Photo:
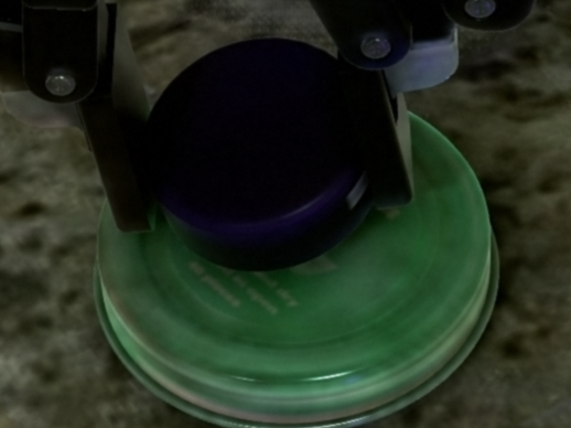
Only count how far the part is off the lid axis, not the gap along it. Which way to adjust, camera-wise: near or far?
Near.
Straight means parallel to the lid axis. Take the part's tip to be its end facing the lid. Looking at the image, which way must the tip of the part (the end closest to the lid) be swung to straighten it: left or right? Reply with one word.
left
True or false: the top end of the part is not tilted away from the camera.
True
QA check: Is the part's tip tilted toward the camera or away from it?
The tip is tilted 8° away from the camera.
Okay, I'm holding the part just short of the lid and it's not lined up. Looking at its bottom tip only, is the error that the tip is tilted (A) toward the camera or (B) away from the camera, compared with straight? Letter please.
B
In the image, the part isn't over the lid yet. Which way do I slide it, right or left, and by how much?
Right, 2.9 mm
